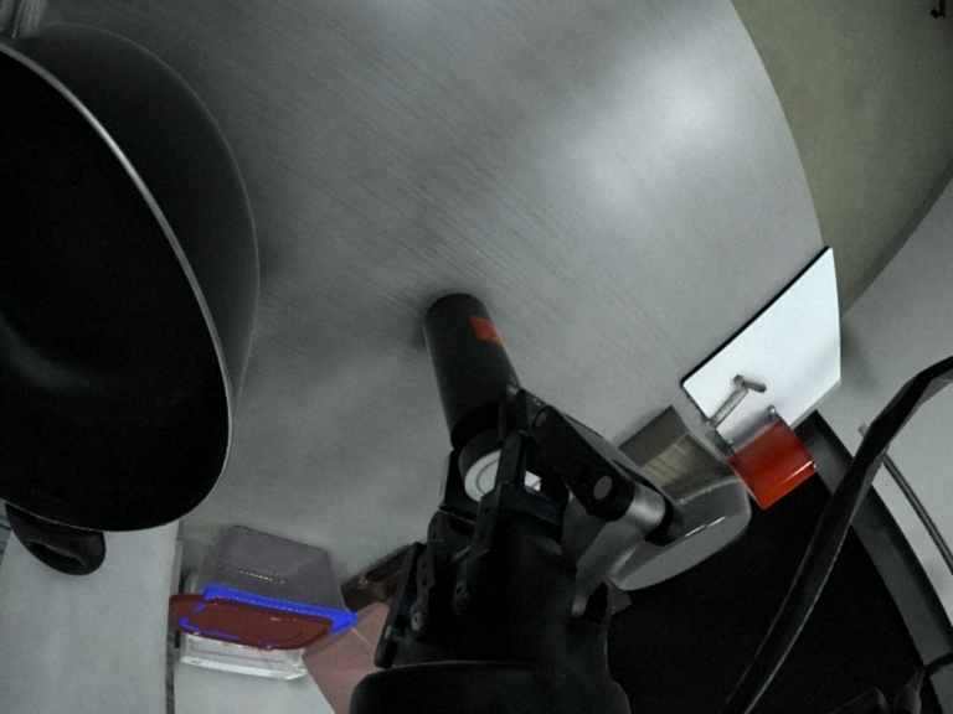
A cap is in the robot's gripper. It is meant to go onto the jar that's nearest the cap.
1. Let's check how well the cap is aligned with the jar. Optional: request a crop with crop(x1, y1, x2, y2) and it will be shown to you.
crop(400, 330, 590, 520)
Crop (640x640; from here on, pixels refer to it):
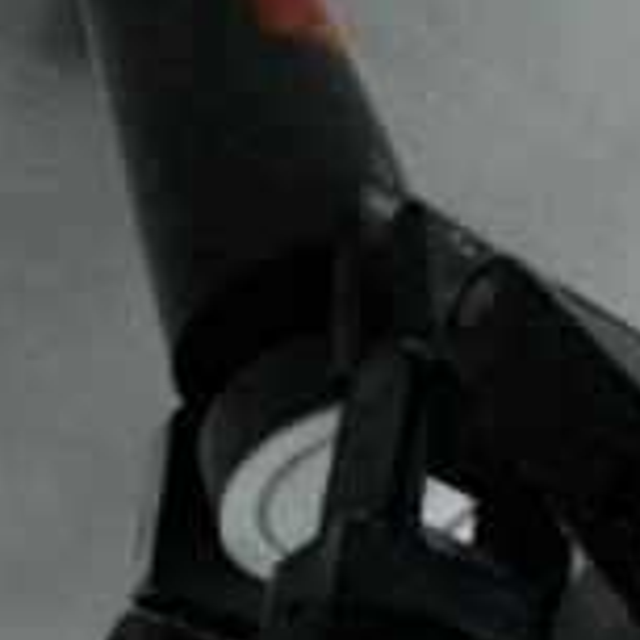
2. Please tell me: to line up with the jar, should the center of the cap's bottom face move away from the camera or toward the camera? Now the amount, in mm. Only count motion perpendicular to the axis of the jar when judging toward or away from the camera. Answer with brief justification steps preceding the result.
Leading end at [349, 423], jar at [319, 345]
Gap along the axis ≈ 9.7 mm
Pushed straight on, it lands at [330, 368]
Its miss has a component of 25.3 px away from the camera
Scale that way ≈ 4.32 px/mm
Offset = 25.3 / 4.32 = 5.9 mm
=> toward, 5.9 mm
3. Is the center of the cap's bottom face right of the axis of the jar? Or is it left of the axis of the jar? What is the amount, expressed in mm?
right, 0.5 mm
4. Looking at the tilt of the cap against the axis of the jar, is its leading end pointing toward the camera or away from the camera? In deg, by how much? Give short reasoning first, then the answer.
Leading end at [349, 423]
10 mm back along its center line: [369, 480]
If it were straight, that would be at [370, 483]
The difference has a component of 3.0 px toward the camera
At about 3.93 px/mm, that's 3.0 / 3.93 = 0.8 mm
Its tail end leans asin(0.8 / 10) = 5° that way, so its leading end points away from the camera
=> away, 5°
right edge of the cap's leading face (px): [493, 374]
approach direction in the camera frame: [-0.23, -0.64, 0.73]
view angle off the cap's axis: 52°
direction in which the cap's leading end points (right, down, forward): [-0.21, -0.59, 0.78]
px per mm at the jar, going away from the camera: 4.4
